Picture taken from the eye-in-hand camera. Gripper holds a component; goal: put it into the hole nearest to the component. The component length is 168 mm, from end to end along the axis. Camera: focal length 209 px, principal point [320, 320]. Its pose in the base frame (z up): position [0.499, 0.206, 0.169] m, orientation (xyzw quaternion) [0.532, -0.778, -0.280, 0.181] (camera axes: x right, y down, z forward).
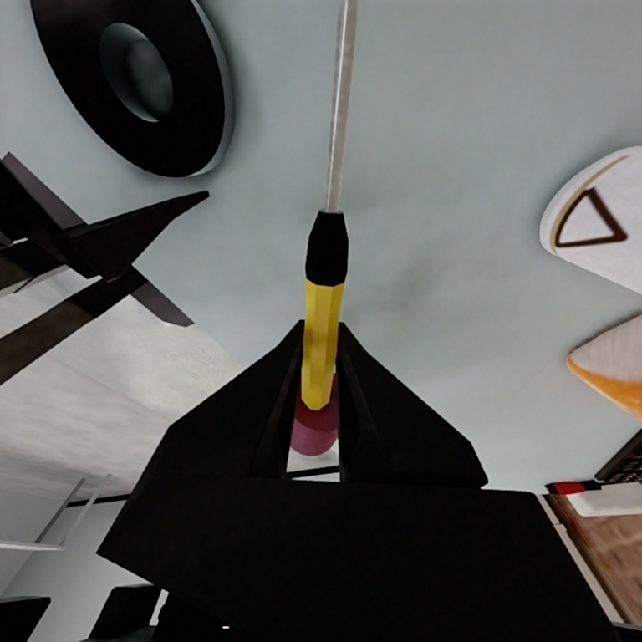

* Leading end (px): [315, 402]
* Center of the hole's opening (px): [320, 395]
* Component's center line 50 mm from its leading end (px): [319, 353]
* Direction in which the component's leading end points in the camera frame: [-0.06, 0.78, 0.62]
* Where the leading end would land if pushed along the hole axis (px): [314, 403]
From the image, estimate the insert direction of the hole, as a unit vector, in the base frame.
[-0.84, 0.54, 0.00]
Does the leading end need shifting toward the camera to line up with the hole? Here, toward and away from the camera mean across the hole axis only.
No
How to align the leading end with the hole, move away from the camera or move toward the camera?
Away
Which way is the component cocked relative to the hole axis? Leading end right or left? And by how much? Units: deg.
Right, 7.8°
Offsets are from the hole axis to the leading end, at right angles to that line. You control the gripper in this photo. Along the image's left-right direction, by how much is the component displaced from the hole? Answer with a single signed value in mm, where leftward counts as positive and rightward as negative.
+2.0 mm
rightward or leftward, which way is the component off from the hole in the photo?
leftward
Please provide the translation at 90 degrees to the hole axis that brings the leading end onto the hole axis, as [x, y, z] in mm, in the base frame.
[-2.2, -3.4, -6.8]
